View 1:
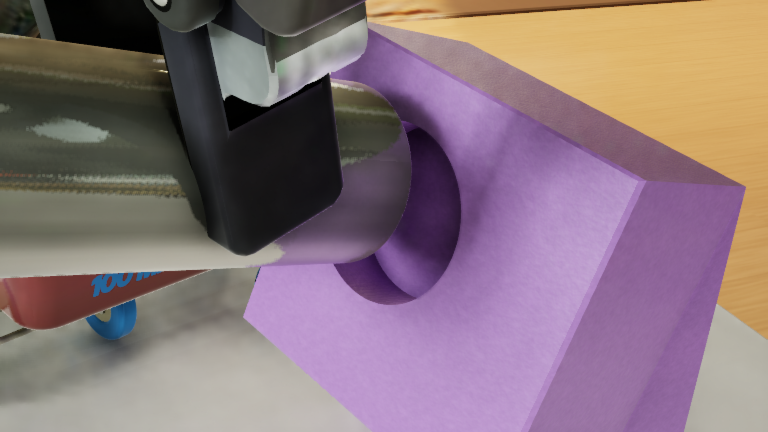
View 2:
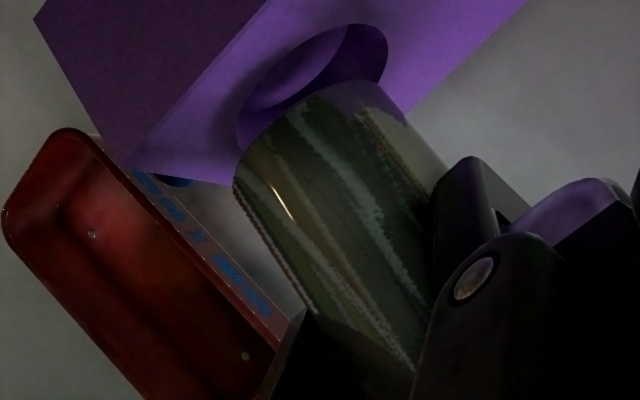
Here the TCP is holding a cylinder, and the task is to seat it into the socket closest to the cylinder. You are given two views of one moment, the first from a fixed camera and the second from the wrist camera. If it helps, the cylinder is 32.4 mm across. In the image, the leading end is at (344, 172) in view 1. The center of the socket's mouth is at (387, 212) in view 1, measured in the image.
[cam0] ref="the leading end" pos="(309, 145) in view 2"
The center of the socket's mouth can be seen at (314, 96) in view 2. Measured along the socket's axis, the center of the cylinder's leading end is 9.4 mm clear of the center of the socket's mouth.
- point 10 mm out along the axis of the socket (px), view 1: (350, 211)
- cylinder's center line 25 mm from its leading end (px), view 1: (237, 167)
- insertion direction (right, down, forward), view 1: [0.66, 0.00, 0.75]
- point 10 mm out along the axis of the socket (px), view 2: (344, 134)
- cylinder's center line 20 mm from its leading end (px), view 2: (374, 232)
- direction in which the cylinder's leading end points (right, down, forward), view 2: [-0.55, -0.76, 0.35]
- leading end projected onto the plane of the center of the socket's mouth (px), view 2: (282, 109)
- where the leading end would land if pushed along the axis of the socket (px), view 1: (379, 174)
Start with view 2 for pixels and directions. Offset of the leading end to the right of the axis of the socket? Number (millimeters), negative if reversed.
-6.2
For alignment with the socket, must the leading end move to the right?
yes
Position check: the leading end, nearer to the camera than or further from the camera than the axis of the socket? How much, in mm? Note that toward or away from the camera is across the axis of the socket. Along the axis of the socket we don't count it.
3.9 mm nearer
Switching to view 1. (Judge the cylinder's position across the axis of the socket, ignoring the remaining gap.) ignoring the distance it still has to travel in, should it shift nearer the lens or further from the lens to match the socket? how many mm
nearer the lens, 2.2 mm
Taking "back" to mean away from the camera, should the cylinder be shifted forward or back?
forward
